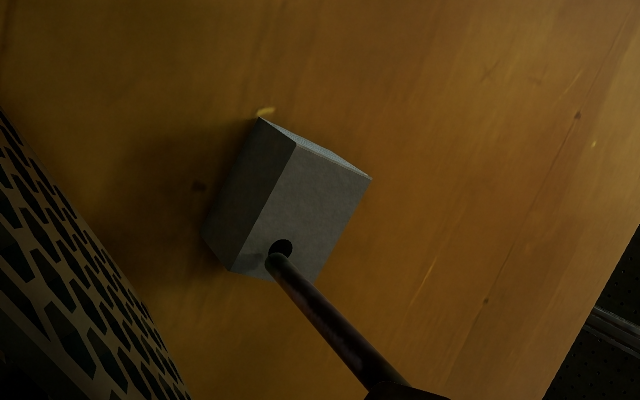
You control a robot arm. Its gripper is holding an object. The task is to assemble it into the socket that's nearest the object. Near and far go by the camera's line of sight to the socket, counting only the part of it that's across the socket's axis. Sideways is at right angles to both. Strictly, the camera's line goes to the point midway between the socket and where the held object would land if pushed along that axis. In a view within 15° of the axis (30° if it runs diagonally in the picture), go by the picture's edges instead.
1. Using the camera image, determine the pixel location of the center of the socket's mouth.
(280, 250)
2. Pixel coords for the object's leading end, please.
(274, 261)
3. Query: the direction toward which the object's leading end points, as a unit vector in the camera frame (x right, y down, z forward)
[-0.39, -0.26, 0.88]
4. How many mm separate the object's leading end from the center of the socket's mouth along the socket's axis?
3.8 mm
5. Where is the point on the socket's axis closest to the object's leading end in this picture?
(285, 255)
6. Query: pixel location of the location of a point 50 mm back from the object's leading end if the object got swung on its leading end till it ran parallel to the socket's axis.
(344, 338)
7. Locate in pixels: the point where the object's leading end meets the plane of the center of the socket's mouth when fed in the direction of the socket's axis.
(269, 256)
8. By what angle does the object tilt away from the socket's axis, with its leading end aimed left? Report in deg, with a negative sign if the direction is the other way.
0
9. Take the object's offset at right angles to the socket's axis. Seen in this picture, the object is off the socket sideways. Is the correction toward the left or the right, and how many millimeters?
Toward the right, 4.6 mm
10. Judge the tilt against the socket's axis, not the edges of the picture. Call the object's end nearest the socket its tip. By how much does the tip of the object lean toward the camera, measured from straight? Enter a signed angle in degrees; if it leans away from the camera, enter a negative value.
-14°
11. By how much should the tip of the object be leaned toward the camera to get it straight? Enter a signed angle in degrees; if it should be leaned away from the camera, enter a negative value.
14°
